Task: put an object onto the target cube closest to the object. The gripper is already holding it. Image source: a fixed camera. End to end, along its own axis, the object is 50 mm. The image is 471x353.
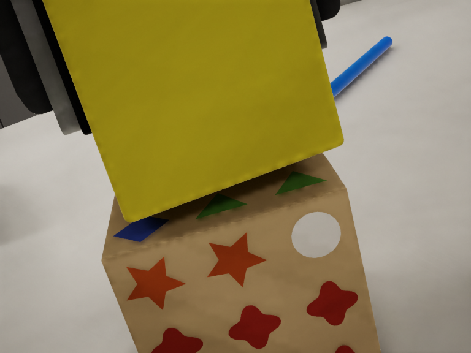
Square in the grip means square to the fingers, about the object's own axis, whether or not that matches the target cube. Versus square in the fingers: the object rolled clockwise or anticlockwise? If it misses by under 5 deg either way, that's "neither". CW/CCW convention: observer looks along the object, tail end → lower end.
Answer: anticlockwise
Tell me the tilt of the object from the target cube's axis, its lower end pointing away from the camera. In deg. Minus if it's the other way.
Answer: -6
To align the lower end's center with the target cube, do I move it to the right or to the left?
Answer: left
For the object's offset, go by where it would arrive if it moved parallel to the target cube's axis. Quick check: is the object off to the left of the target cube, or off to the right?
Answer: It's off to the right.
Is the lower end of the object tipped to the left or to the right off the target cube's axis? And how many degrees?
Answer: 2 deg right
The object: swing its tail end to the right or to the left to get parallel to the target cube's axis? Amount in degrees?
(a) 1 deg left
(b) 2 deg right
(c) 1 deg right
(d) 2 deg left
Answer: b
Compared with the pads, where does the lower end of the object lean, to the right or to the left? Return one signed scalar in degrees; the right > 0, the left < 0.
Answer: 0
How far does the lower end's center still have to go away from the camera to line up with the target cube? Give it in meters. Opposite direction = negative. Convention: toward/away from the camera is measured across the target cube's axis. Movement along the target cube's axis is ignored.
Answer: 0.0008
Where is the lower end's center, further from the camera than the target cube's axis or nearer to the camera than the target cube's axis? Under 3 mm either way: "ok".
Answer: ok
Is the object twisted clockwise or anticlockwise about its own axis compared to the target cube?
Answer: anticlockwise
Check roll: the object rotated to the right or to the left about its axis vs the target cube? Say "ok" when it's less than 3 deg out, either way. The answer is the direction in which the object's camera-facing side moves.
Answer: right
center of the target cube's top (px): (215, 174)
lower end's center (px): (214, 161)
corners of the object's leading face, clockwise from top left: (112, 173), (275, 116), (348, 145), (126, 226)
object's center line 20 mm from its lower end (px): (190, 83)
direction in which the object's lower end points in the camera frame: [0.28, 0.92, 0.29]
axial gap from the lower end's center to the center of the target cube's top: 0.0037 m
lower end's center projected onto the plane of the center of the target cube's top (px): (218, 174)
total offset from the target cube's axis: 0.0011 m
